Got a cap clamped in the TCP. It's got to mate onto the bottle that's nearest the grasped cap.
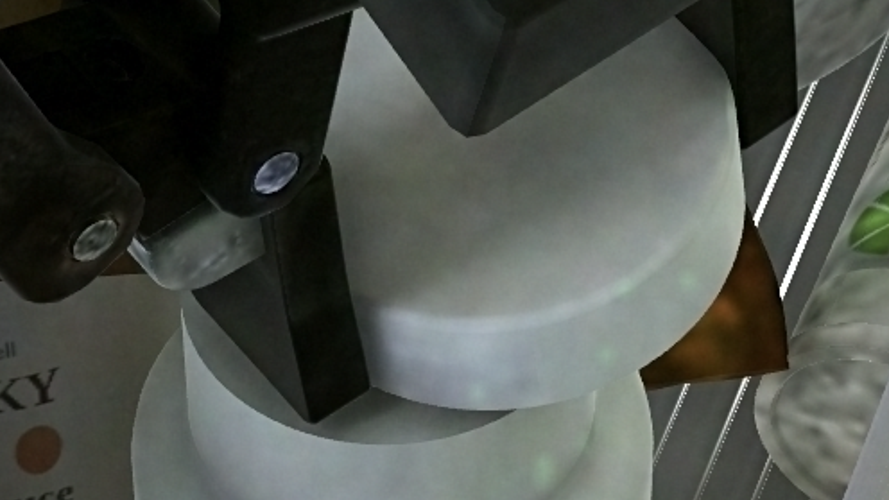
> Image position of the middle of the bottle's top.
x=388, y=281

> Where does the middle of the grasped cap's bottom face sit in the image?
x=504, y=216

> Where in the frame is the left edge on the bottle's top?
x=177, y=284

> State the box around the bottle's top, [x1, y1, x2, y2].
[179, 126, 597, 444]

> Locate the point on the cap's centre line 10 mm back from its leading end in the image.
x=494, y=153

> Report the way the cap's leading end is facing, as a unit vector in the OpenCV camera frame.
[0.08, 0.60, 0.79]

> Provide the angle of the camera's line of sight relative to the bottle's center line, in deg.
40.4

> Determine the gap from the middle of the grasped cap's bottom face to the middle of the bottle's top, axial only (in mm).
3.8

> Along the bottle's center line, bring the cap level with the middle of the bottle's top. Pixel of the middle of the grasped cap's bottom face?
x=504, y=242

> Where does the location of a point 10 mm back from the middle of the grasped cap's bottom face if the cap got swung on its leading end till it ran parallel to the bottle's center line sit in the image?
x=504, y=148

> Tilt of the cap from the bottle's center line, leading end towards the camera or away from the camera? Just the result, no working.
Away

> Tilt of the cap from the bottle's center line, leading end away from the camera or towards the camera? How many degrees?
3.2° away

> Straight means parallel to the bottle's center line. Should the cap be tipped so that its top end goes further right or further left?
right

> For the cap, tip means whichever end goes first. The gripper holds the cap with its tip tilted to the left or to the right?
The tip is tilted to the right.

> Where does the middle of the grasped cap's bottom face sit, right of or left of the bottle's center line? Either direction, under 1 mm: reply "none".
Right

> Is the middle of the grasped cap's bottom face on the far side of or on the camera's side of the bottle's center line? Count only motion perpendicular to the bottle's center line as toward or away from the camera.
Far side

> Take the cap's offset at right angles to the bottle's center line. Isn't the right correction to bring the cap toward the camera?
Yes

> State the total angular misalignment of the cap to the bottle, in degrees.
6.3
